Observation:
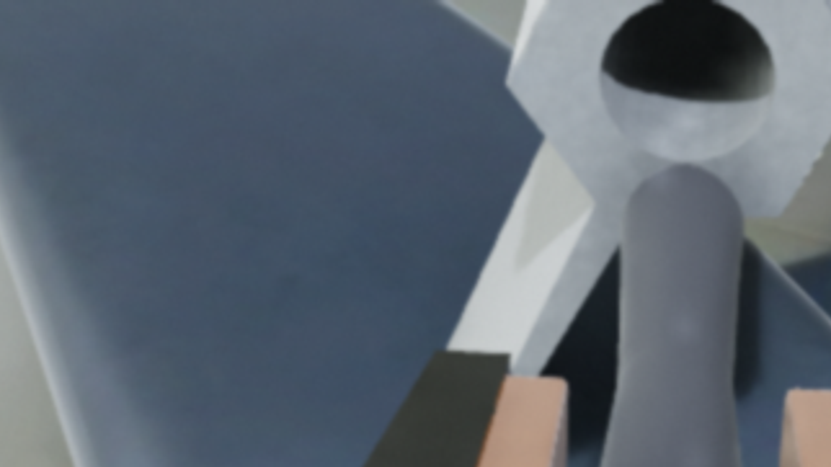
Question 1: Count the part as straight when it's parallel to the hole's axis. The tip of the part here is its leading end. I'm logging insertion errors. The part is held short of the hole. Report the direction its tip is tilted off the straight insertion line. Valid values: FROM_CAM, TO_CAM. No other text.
FROM_CAM

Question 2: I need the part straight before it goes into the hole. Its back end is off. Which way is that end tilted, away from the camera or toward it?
Toward the camera.

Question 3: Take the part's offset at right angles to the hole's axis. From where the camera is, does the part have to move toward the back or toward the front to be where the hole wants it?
front
